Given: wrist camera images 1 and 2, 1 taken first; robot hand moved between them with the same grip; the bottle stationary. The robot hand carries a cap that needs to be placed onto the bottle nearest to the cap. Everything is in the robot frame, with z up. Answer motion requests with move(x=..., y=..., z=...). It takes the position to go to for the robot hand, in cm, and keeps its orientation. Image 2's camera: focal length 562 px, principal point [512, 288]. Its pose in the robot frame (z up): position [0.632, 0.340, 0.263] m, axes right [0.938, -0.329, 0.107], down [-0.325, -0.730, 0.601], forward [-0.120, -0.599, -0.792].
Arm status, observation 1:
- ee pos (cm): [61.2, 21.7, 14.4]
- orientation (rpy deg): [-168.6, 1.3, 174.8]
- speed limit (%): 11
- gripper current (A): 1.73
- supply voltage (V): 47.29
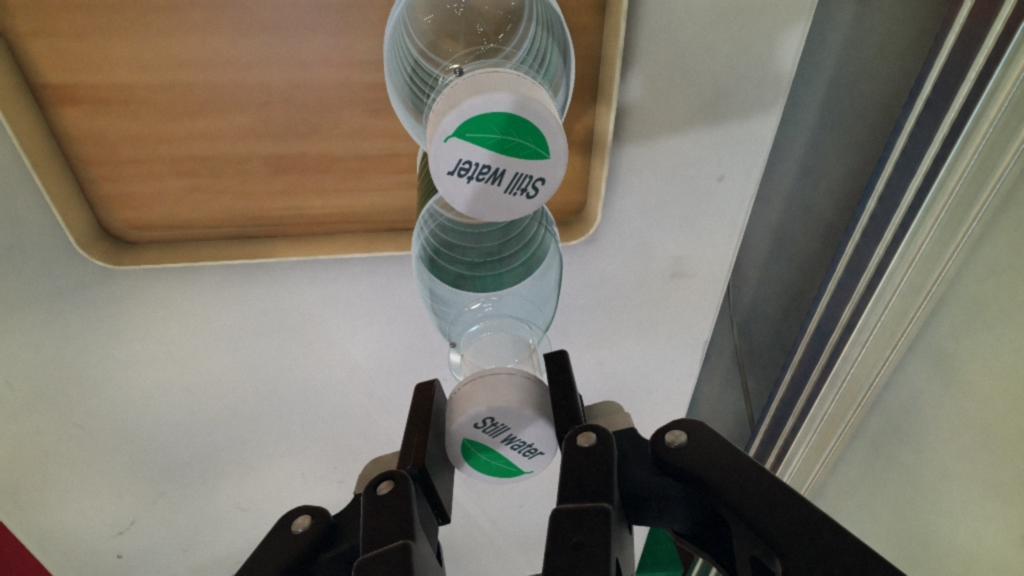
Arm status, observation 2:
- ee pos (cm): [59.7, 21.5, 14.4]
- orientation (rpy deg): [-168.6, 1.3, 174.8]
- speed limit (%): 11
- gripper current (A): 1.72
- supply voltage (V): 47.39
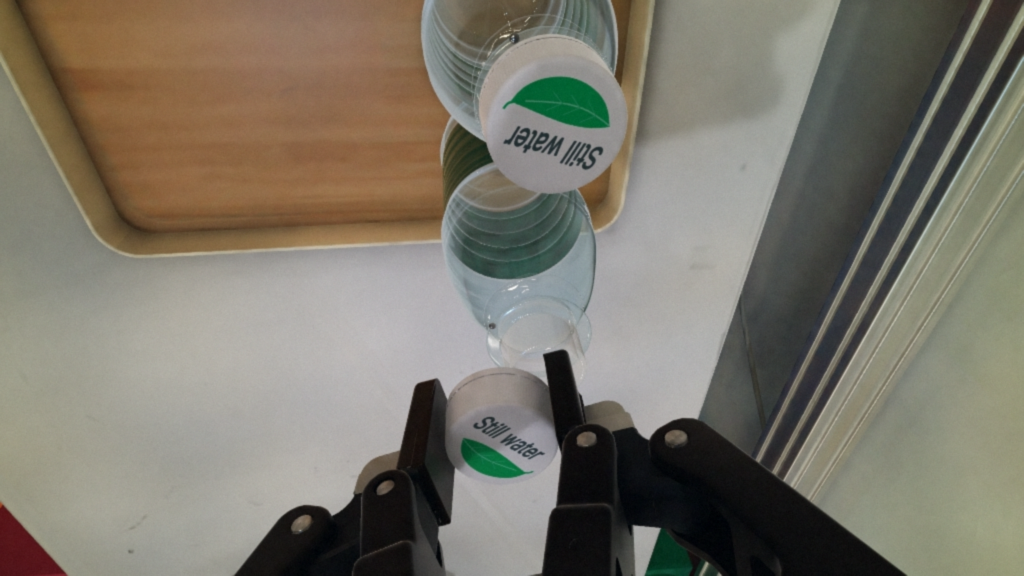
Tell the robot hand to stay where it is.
move(x=59.7, y=21.5, z=14.4)

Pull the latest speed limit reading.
11%
